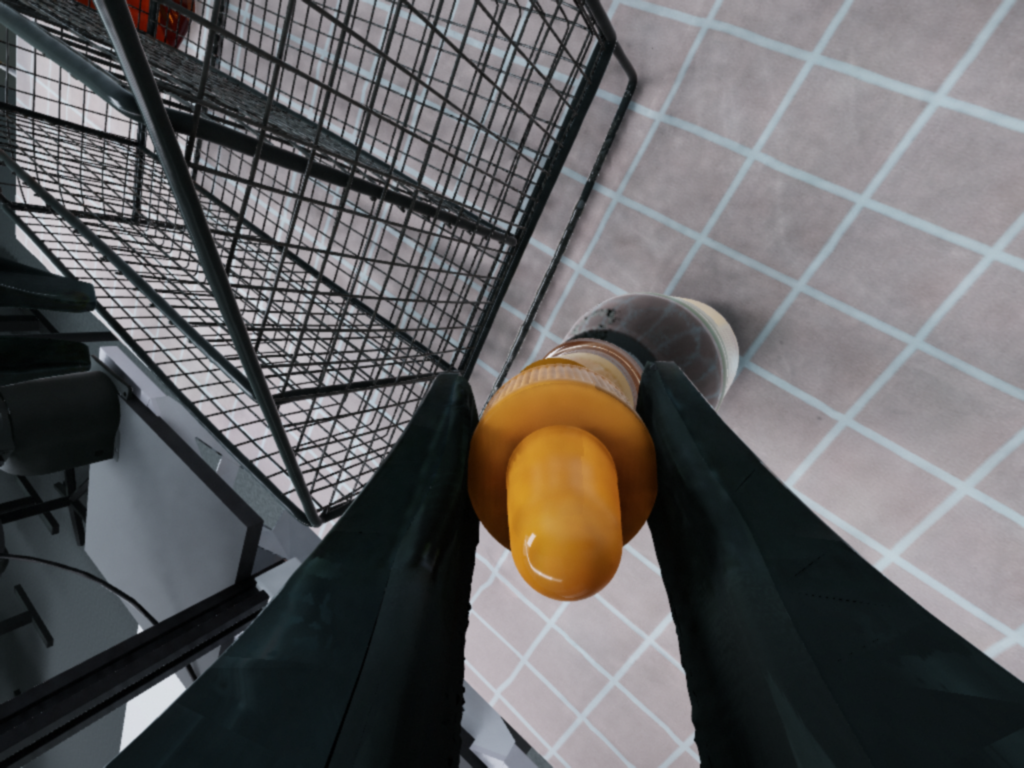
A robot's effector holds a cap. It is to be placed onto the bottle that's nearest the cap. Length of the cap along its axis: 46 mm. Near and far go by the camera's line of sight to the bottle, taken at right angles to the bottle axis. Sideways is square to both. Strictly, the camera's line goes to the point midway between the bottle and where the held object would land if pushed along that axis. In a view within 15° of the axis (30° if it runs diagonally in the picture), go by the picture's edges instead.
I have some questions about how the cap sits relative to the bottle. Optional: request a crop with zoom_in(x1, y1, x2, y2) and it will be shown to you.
zoom_in(210, 120, 700, 610)
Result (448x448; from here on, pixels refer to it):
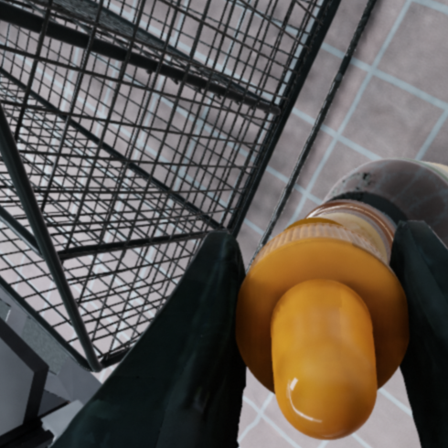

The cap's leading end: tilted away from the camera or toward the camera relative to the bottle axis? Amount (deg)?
21 degrees away

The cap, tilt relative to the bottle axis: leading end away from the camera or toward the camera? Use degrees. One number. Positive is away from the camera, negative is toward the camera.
21

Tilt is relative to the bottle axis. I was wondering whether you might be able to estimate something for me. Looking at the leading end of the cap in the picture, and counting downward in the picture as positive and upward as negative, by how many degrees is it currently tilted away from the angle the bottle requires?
-11°

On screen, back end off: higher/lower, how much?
Lower, 11°

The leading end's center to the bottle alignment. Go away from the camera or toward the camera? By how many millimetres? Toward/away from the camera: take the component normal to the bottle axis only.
1.6 mm away
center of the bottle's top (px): (316, 271)
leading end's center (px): (318, 296)
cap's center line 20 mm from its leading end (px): (320, 327)
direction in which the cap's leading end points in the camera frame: [0.09, -0.12, 0.99]
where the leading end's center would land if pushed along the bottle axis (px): (333, 287)
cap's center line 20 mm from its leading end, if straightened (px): (272, 326)
